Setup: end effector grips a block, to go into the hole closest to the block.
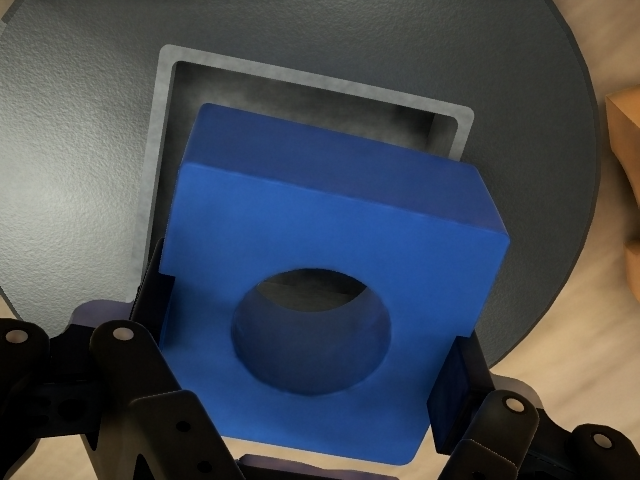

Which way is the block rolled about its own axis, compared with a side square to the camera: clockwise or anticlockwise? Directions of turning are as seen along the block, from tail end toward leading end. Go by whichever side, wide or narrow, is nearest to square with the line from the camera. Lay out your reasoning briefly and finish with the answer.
Across its leading end, its midline runs from [176, 226] to [437, 281]
Square to the camera, that would run from [175, 255] to [443, 253]
So it's rolled about 14° clockwise
=> clockwise

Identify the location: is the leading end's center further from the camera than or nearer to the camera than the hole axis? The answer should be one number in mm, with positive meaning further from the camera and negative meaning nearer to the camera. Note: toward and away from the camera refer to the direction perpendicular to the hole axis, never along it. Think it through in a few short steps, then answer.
Leading end at [310, 254], hole at [290, 216]
Gap along the axis ≈ 4.6 mm
Pushed straight in, it lands at [309, 246]
Its miss has a component of 30.7 px further from the camera
Scale that way ≈ 3.02 px/mm
Offset = 30.7 / 3.02 = 10.2 mm
=> +10.2

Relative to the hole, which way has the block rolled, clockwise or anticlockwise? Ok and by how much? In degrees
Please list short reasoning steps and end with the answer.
Across its leading end, its midline runs from [176, 226] to [437, 281]
Matched to the hole, that would run from [176, 228] to [437, 279]
So it's rolled about 1° clockwise
=> 1° clockwise

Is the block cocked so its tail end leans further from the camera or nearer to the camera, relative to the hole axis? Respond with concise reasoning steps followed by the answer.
Leading end at [310, 254]
30 mm back along its center line: [310, 316]
If it were straight, that would be at [316, 319]
The difference has a component of 2.9 px nearer to the camera
At about 3.21 px/mm, that's 2.9 / 3.21 = 0.9 mm
Its tail end leans asin(0.9 / 30) = 2° that way, so its leading end points further from the camera
=> nearer

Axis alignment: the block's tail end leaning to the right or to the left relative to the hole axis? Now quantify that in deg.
3° left

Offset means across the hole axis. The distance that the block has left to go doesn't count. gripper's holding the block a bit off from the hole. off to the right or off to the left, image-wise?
to the right
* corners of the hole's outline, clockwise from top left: [172, 57], [462, 117], [383, 341], [136, 305]
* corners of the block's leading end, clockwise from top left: [200, 98], [482, 164], [398, 380], [157, 334]
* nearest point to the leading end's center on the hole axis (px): [291, 225]
